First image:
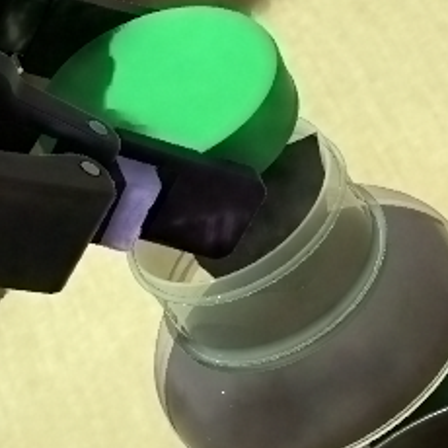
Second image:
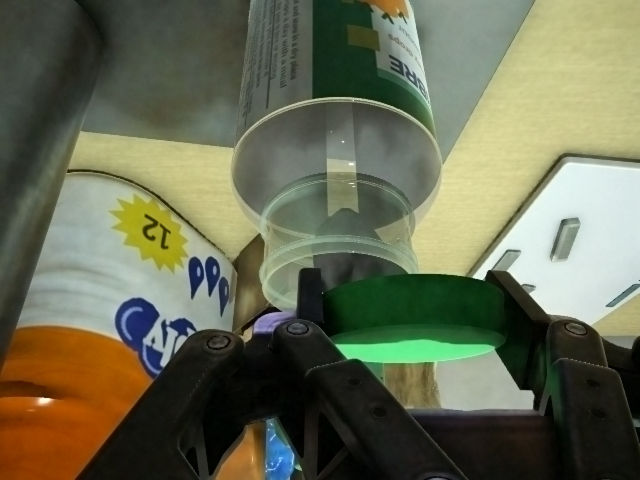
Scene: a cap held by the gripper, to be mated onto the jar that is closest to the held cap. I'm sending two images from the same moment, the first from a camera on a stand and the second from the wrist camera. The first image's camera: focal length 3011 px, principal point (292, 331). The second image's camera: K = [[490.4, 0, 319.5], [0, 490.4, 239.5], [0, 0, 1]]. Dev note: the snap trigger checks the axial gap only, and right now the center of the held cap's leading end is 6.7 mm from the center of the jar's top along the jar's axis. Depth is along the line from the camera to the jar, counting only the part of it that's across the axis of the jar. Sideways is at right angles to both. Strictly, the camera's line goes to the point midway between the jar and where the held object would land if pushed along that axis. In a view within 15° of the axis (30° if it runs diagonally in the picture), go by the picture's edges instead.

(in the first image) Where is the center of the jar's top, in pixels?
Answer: (225, 197)

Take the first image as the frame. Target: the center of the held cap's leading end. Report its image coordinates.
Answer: (173, 132)

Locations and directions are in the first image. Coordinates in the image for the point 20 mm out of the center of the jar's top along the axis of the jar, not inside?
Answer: (185, 137)

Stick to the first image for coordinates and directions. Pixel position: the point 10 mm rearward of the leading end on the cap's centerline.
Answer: (160, 99)

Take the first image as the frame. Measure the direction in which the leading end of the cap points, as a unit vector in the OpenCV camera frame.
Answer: [0.28, 0.70, 0.66]

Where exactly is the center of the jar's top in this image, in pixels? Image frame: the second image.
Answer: (339, 291)

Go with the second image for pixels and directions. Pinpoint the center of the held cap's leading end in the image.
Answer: (407, 304)

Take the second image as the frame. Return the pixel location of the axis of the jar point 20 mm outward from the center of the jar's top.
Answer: (340, 348)

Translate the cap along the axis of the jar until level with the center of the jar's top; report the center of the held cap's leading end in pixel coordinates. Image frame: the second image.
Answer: (405, 286)

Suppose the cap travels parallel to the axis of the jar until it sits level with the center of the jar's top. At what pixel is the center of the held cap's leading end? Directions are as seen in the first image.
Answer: (187, 152)

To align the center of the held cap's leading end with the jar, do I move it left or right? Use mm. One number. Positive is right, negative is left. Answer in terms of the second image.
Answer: -22

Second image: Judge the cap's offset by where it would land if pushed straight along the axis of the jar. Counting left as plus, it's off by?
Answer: -22 mm

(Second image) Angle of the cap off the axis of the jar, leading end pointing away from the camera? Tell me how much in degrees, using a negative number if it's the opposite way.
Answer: -9

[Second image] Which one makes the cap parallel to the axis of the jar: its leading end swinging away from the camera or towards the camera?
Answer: Away

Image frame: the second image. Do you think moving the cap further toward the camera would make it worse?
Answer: Yes

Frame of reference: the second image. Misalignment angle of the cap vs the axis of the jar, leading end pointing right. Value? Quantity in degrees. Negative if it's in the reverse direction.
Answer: 2

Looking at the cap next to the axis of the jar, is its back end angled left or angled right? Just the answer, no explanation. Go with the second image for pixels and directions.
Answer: Left
